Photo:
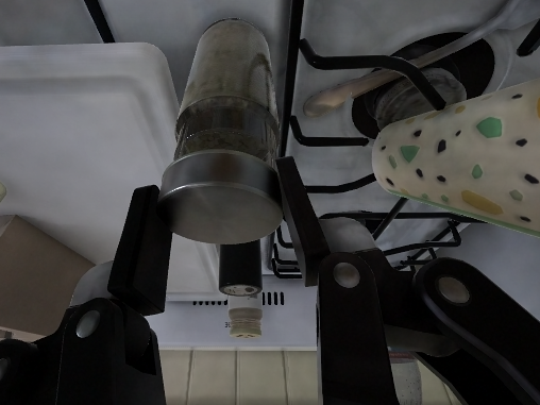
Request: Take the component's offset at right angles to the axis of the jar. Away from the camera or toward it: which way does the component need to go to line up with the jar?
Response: toward
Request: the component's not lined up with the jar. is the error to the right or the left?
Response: to the left
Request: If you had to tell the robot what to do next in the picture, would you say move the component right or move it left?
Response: I'd say move it right.
